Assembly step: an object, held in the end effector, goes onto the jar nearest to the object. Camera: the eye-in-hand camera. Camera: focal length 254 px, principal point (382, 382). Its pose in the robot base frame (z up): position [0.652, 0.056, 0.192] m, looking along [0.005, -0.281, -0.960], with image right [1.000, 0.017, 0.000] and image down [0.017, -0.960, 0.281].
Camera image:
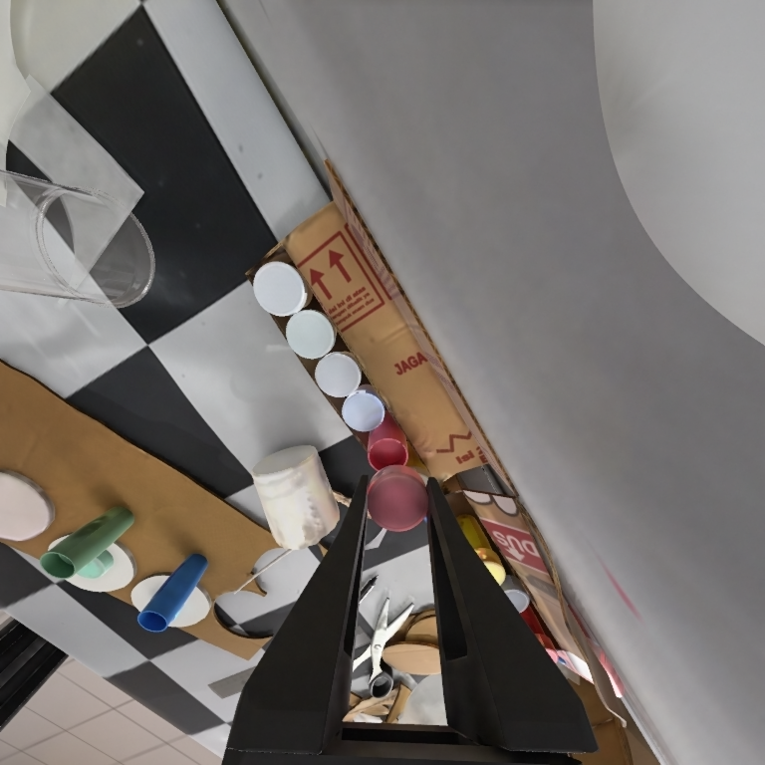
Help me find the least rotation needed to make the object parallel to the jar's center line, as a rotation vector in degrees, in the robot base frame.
[11, 1, 0]

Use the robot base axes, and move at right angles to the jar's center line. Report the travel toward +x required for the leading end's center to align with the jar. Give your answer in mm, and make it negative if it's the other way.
-4.2

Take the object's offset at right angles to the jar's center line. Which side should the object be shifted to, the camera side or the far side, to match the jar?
The camera side, 3.7 mm.

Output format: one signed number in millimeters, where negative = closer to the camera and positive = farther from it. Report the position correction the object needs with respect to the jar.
-3.7

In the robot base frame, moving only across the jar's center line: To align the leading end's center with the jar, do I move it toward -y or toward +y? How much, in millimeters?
+y, 3.4 mm

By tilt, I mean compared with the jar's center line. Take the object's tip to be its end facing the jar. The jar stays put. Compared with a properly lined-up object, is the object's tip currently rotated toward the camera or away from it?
The tip is rotated 11° away from the camera.

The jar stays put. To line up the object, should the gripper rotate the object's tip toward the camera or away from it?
Rotate the tip 11° toward the camera.

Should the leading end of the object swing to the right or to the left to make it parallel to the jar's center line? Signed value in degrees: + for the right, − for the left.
0
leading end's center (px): (397, 492)
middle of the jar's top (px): (388, 456)
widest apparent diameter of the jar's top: 40 px
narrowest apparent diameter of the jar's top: 35 px
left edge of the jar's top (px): (367, 457)
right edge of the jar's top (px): (408, 455)
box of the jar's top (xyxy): [367, 438, 408, 473]
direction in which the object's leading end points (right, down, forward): [0.02, -0.09, 1.00]
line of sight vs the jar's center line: 33°
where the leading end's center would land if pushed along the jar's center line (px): (394, 461)
